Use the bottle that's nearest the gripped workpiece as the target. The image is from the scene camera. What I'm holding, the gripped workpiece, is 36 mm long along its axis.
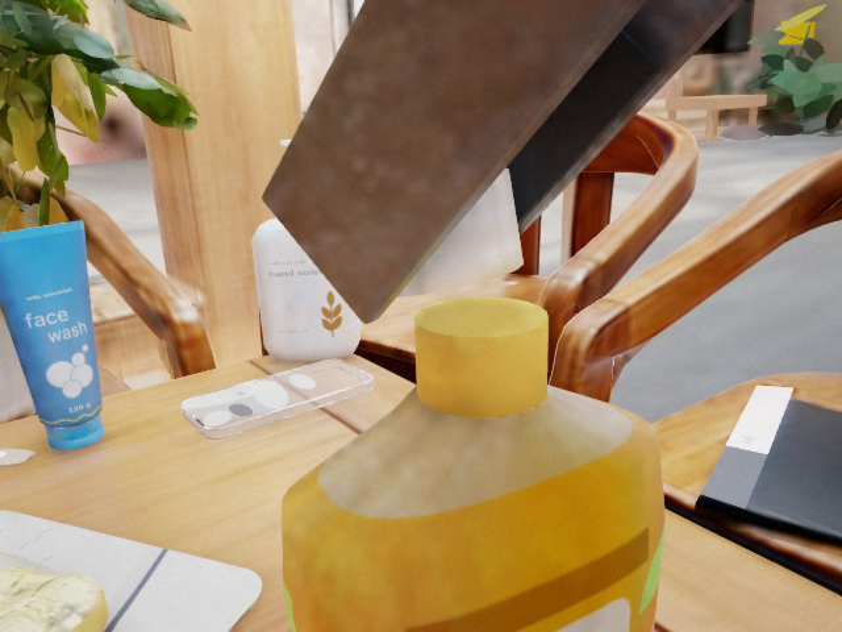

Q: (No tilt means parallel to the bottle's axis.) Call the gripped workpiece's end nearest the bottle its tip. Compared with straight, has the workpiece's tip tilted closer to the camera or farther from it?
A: Closer to the camera.
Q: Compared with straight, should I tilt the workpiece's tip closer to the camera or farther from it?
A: Farther from the camera.
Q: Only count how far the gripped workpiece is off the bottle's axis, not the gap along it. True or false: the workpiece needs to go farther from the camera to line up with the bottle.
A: False
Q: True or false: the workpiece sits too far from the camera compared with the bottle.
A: True
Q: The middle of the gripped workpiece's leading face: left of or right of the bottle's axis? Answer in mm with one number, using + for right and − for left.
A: -7.1
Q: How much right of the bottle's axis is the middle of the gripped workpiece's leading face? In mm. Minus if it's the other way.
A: -7.1
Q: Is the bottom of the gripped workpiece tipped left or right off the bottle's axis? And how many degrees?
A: Right, 9°
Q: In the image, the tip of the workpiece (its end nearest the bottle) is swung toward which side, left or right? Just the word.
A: right
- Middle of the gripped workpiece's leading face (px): x=442, y=275
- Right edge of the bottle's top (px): x=548, y=313
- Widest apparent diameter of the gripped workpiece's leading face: 164 px
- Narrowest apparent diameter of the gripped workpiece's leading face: 29 px
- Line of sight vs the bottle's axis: 72°
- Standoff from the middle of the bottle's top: 7.1 mm
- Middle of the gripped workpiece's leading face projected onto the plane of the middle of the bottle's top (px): x=443, y=311
